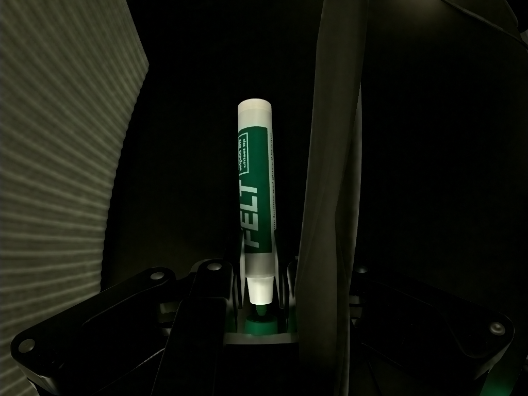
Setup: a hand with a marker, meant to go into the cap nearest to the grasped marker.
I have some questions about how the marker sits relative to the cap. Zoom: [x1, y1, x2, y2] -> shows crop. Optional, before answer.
[200, 220, 310, 330]
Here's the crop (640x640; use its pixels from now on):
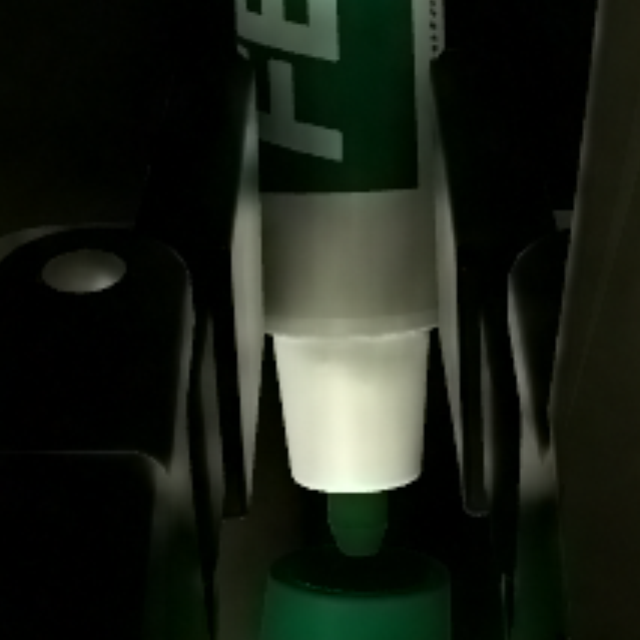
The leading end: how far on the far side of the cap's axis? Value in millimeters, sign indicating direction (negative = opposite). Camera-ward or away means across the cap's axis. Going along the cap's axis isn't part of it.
-2
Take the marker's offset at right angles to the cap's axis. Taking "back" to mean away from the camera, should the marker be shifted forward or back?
back
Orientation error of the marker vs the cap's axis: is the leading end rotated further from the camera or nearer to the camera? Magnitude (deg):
1.1 deg further
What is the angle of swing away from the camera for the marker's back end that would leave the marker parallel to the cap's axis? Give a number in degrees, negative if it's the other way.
1.1
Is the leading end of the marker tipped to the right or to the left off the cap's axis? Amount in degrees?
4.6 deg right
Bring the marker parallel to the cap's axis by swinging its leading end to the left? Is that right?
Yes
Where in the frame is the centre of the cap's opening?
[360, 568]
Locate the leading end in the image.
[359, 552]
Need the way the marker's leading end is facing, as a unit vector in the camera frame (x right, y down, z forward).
[0.04, 0.99, -0.15]
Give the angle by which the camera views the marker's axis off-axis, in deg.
71.9
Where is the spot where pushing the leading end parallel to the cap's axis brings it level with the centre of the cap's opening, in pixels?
[358, 575]
